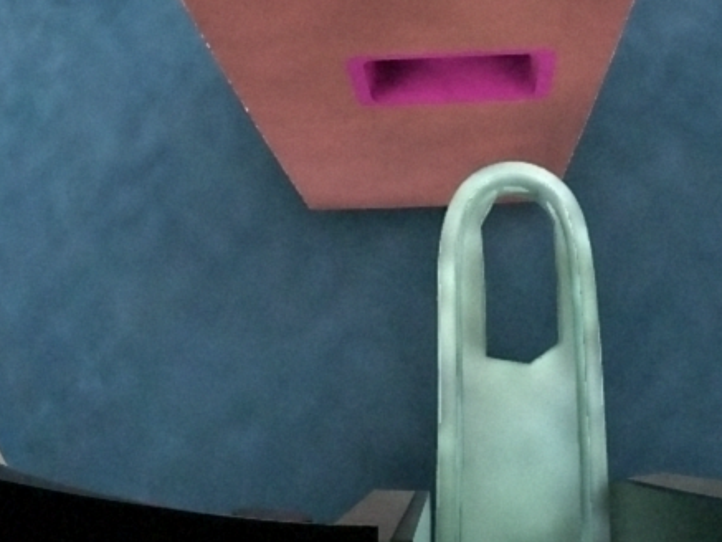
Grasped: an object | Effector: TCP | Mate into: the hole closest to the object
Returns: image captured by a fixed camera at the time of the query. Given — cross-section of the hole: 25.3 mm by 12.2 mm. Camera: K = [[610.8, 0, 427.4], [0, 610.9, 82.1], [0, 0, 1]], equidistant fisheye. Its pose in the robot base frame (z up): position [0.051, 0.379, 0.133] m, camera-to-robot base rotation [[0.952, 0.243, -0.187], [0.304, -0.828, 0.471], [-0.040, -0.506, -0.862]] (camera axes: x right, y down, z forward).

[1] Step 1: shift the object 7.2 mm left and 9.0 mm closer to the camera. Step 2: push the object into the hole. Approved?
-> Yes. It's already straight, so go ahead.
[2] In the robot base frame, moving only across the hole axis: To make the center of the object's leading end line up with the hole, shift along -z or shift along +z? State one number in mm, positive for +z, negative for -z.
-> 8.4
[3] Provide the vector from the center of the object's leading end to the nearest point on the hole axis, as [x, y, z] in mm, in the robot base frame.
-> [-7.4, -2.6, 8.4]
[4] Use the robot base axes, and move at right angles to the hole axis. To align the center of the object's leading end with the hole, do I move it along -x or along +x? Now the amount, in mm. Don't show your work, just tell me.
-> 7.4 mm -x
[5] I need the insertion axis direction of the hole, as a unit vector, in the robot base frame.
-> [-0.33, 0.94, 0.00]
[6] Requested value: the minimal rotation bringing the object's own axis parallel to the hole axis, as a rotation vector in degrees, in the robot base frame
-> [2, 1, 1]
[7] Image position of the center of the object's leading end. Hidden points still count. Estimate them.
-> [509, 170]
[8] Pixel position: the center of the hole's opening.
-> [453, 79]
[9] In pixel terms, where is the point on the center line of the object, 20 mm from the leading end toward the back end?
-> [517, 301]
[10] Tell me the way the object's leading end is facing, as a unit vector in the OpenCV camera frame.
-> [0.00, -0.85, 0.53]
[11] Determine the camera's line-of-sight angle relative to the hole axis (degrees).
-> 59
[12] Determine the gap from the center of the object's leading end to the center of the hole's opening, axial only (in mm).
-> 11.2
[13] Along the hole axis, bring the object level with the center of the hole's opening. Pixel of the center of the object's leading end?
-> [502, 104]
